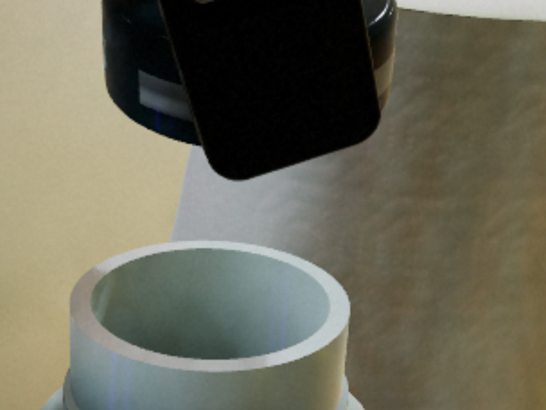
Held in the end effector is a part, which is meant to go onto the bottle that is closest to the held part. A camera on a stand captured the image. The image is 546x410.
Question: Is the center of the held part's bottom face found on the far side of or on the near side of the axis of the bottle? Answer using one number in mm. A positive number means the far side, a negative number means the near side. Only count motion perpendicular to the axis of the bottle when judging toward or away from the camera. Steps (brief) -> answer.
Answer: Bottom at (249, 81), bottle at (212, 298)
Gap along the axis ≈ 24.4 mm
Pushed straight on, it lands at (240, 241)
Its miss has a component of 57.4 px to the far side
Scale that way ≈ 3.19 px/mm
Offset = 57.4 / 3.19 = 18.0 mm
=> 18.0
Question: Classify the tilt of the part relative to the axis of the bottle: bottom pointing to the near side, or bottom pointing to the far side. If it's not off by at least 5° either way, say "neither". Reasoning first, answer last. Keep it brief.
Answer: Bottom at (249, 81)
10 mm back along its center line: (251, 13)
If it were straight, that would be at (253, 9)
The difference has a component of 3.2 px to the near side
At about 1.68 px/mm, that's 3.2 / 1.68 = 1.9 mm
Its top leans asin(1.9 / 10) = 11° that way, so its bottom points to the far side
=> Far side
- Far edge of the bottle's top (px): (216, 239)
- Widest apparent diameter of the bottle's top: 282 px
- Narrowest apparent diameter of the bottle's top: 132 px
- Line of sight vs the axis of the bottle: 62°
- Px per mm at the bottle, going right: 7.7
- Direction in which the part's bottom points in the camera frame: [-0.09, 0.83, 0.55]
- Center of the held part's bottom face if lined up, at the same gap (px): (220, 121)
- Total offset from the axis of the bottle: 18.3 mm
